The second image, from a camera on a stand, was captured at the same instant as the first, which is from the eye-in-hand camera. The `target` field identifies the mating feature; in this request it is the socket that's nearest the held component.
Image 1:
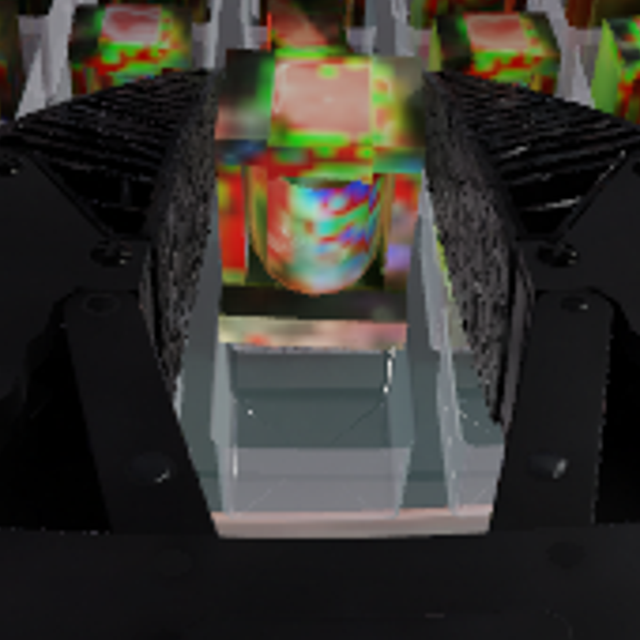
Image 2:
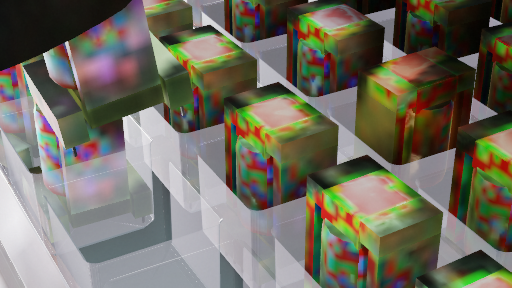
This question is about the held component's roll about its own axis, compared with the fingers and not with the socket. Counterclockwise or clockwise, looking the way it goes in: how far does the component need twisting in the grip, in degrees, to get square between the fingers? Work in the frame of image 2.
counterclockwise, 2 degrees
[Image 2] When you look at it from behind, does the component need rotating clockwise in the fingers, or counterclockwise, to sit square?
counterclockwise
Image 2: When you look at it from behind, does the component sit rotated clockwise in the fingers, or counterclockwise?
clockwise
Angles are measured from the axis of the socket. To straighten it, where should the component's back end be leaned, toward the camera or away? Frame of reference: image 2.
It should be leaned away from the camera.
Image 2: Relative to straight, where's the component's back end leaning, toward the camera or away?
It's leaning toward the camera.
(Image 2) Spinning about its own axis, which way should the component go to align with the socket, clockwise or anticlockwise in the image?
It should go anticlockwise.
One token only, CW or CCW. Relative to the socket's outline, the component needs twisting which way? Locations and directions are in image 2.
CCW
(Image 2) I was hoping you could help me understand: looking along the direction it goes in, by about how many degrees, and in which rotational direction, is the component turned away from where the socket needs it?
2° clockwise
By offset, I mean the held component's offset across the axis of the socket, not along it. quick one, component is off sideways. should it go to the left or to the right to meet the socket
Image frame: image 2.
to the right
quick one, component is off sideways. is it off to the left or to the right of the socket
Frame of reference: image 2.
to the left
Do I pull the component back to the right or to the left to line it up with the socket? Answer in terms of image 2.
right
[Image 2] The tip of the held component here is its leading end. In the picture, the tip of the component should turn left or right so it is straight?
left
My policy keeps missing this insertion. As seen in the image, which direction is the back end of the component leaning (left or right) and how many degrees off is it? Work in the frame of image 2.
Left, 8 degrees
